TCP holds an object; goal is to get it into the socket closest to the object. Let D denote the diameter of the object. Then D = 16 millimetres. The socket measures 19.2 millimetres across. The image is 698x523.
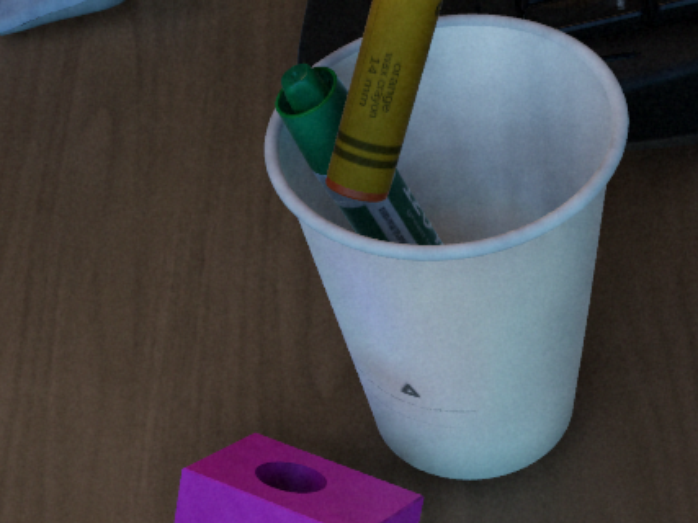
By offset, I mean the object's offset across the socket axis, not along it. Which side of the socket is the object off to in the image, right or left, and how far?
Right, 3.7 mm
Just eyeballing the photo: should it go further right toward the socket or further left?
It should go further left.
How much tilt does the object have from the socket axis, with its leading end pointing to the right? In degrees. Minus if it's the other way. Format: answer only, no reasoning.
-5
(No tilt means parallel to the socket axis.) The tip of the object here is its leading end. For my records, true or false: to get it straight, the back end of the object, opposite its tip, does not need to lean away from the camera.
False
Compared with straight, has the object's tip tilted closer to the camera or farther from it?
Farther from the camera.
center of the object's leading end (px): [355, 191]
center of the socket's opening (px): [290, 477]
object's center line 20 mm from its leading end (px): [376, 113]
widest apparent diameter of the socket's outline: 73 px
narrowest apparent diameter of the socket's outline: 29 px
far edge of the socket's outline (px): [293, 463]
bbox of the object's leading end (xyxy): [325, 179, 386, 203]
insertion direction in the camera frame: [-0.13, 0.92, 0.36]
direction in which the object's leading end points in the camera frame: [-0.21, 0.88, 0.42]
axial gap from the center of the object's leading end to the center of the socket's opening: 78.8 mm
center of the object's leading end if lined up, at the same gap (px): [341, 188]
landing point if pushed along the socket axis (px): [304, 480]
